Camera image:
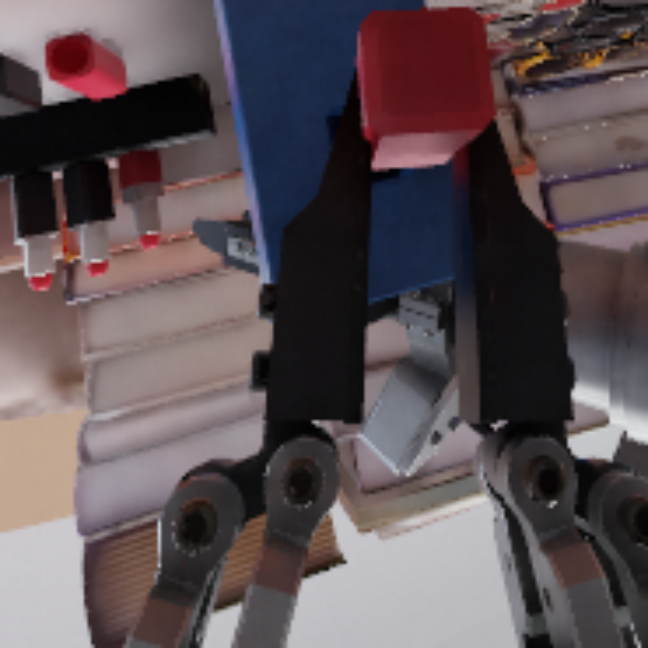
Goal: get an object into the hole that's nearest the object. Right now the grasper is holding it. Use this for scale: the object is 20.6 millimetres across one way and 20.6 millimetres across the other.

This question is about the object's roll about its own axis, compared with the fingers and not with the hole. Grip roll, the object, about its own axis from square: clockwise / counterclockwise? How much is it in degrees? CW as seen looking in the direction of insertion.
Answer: 7° counterclockwise

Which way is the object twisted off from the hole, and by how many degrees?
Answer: Clockwise, 9°

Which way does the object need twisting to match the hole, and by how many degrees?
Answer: Counterclockwise, 9°

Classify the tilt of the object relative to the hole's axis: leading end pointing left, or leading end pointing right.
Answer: right

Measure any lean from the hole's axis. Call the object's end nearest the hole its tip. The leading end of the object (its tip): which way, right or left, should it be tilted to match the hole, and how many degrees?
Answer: Left, 11°
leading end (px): [402, 120]
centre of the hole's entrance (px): [371, 140]
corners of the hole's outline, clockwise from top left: [323, 108], [399, 95], [418, 172], [340, 190]
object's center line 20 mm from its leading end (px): [411, 101]
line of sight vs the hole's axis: 16°

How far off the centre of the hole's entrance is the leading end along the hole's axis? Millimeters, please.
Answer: Hard to tell from this far: roughly 17 to 36 mm. A closer look would settle it.
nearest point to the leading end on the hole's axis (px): [400, 120]
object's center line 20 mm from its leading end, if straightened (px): [430, 101]
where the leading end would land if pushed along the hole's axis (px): [372, 141]
